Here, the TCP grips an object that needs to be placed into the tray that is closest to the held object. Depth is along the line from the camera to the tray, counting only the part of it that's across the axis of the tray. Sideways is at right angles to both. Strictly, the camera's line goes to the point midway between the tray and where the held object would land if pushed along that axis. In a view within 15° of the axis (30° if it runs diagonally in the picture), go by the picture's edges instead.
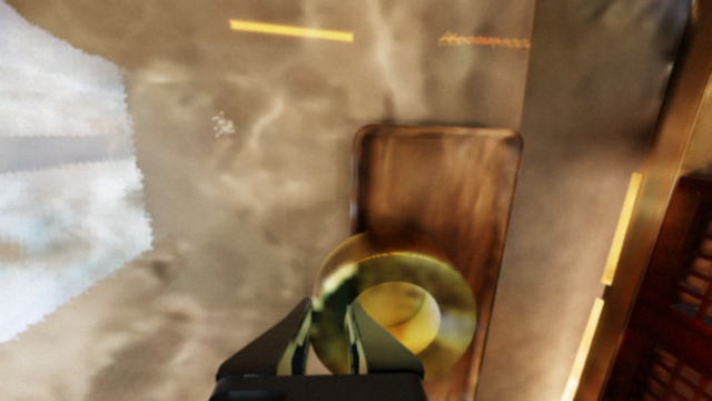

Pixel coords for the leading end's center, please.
(385, 292)

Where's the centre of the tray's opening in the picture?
(424, 296)

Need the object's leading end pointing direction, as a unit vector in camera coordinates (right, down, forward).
[-0.05, -0.29, 0.96]

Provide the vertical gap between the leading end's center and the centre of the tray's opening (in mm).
7.7

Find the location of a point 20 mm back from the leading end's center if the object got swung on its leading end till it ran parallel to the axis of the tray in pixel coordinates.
(391, 311)

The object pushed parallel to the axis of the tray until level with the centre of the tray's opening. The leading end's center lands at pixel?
(382, 286)

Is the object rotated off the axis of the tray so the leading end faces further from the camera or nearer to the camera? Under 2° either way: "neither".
neither

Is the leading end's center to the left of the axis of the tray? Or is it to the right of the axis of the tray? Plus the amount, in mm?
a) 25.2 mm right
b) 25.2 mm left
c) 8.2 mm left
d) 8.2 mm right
b

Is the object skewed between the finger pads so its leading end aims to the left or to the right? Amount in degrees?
0.1° right

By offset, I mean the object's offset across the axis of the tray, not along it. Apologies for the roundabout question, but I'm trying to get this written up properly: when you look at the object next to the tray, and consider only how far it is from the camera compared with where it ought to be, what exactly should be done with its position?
Move it farther from the camera
